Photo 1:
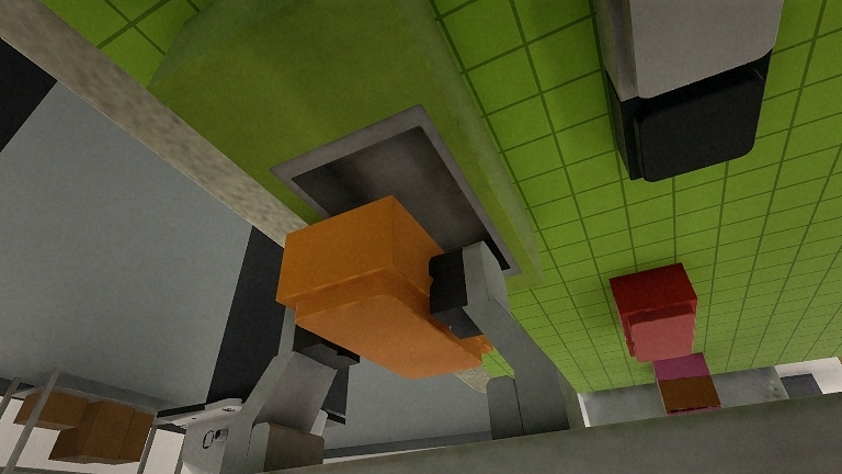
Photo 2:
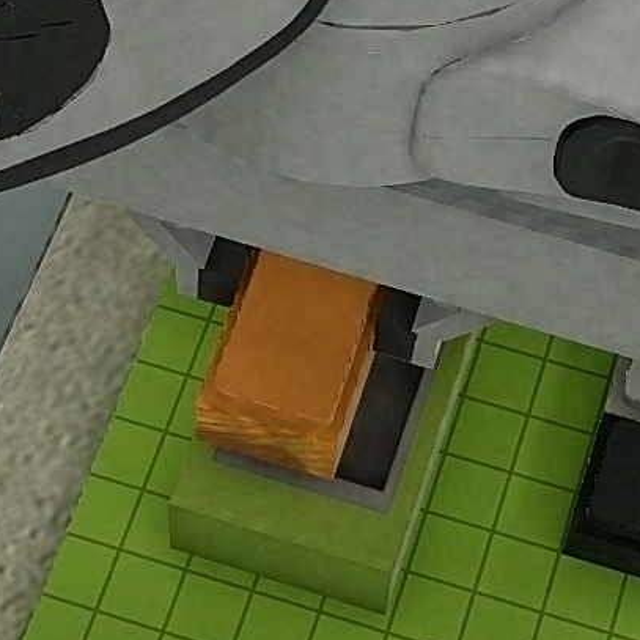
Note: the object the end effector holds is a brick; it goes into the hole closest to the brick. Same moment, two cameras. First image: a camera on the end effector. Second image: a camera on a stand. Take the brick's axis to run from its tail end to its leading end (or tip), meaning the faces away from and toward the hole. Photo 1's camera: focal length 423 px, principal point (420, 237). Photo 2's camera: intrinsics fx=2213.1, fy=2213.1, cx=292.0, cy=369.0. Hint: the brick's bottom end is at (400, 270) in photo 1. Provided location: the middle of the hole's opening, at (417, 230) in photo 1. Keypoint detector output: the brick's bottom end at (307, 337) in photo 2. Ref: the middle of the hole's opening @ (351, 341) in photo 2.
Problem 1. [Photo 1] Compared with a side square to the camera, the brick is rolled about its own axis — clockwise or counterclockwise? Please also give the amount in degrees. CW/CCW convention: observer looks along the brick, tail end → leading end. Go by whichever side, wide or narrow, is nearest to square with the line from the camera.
counterclockwise, 29°
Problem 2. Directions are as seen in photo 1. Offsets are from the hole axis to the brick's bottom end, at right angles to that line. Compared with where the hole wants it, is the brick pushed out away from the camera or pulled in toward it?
Pushed out
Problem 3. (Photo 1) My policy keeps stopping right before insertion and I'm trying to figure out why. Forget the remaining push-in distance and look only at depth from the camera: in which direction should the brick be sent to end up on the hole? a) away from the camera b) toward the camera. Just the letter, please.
b
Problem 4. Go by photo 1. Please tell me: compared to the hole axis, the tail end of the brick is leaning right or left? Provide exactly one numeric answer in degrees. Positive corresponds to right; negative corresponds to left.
1
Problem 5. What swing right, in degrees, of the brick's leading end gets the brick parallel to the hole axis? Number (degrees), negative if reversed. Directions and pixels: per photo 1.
1
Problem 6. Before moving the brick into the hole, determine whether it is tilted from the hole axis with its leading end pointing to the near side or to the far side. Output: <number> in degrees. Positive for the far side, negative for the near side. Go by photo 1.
-1
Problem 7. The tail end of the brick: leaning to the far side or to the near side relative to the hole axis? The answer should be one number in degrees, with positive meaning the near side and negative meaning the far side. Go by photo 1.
-1
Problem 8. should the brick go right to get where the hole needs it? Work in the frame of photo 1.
yes
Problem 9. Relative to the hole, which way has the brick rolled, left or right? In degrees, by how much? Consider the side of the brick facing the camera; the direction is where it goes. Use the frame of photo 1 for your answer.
left, 1°
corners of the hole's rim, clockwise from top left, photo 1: (290, 178), (420, 124), (511, 268), (415, 292)
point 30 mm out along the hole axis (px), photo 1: (419, 326)
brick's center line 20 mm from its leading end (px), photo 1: (401, 333)
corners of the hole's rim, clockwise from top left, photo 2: (322, 200), (467, 243), (383, 492), (229, 444)
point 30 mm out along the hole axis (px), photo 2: (358, 277)
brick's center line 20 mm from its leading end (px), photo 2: (309, 297)
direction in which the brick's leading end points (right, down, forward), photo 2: [-0.02, 0.43, 0.90]
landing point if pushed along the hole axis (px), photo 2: (305, 353)
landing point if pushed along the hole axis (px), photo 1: (400, 249)
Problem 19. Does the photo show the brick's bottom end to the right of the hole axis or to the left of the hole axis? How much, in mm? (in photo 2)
left, 10 mm
